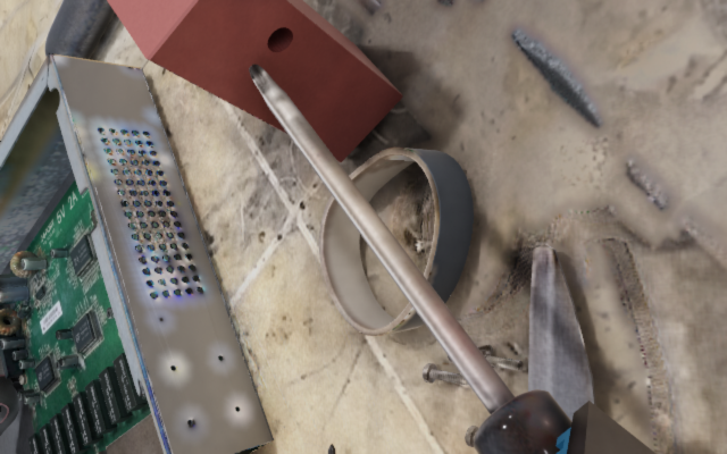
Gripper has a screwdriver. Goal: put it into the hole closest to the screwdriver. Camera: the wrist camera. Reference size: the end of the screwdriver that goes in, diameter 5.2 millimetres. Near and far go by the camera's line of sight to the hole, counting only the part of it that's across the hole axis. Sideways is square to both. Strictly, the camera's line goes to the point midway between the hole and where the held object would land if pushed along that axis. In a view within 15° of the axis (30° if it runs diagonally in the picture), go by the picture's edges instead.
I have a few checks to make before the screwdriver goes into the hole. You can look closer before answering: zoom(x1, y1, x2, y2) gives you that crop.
zoom(180, 10, 340, 170)
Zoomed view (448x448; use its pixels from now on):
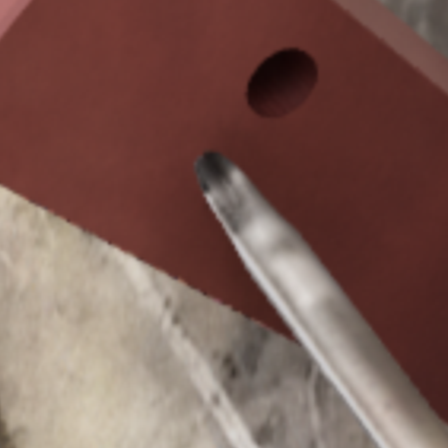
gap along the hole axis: 4 mm
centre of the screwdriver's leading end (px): (203, 156)
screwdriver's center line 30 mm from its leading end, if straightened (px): (380, 379)
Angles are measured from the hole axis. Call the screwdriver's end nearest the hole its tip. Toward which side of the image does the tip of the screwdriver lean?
Right
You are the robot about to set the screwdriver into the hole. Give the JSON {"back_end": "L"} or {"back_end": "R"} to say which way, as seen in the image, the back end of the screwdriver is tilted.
{"back_end": "L"}
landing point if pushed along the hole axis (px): (181, 128)
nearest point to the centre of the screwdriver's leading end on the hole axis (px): (305, 110)
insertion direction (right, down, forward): [-0.54, -0.69, 0.48]
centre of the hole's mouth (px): (282, 83)
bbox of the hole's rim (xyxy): [245, 48, 317, 118]
